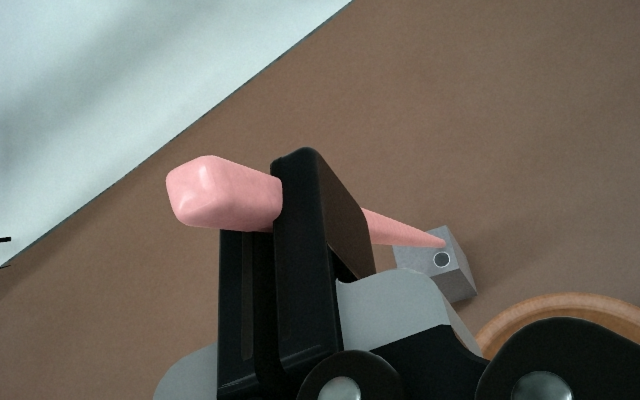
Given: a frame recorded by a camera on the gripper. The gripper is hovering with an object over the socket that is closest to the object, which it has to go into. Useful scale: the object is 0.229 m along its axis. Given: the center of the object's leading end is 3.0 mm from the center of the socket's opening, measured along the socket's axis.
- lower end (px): (442, 243)
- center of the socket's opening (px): (441, 259)
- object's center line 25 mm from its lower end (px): (435, 242)
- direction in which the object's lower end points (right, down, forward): [0.33, 0.10, 0.94]
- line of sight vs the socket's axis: 20°
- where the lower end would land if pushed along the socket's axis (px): (443, 245)
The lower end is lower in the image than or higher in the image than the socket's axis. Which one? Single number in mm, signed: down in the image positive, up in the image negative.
-7.1
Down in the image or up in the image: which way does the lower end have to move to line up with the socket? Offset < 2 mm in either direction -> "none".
down
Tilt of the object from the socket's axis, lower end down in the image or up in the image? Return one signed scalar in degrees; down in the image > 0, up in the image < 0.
-16
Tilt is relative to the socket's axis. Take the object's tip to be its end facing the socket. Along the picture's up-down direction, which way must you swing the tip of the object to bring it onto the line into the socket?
Downward
